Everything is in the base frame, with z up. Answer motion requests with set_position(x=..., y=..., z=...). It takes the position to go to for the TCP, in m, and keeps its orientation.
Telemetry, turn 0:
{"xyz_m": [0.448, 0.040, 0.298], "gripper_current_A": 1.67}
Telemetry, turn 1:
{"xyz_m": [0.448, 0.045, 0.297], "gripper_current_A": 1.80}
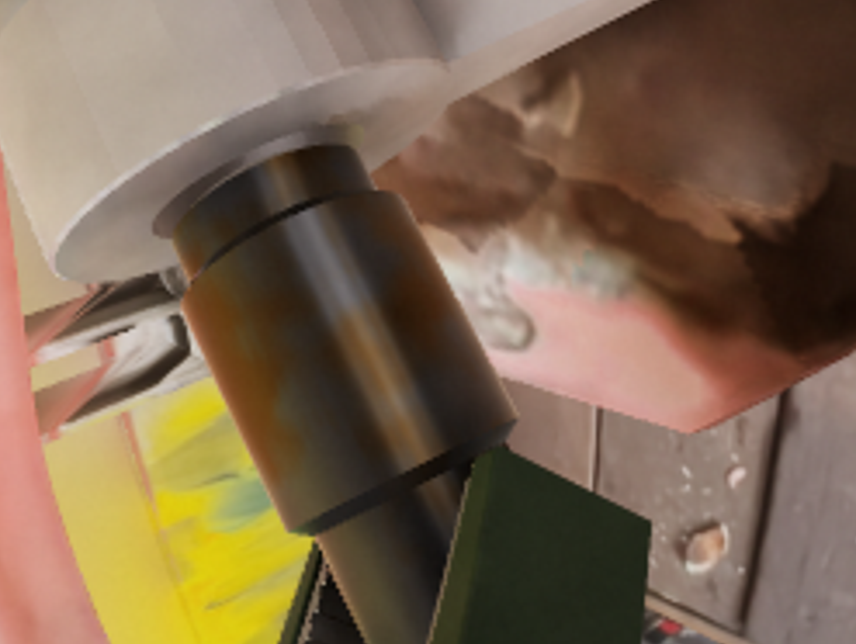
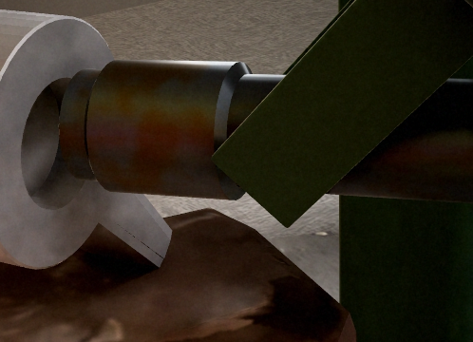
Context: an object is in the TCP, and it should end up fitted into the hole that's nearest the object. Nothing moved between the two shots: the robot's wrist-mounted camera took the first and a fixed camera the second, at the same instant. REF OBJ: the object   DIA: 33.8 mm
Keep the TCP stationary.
set_position(x=0.448, y=0.045, z=0.297)
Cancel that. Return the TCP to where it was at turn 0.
set_position(x=0.448, y=0.040, z=0.298)
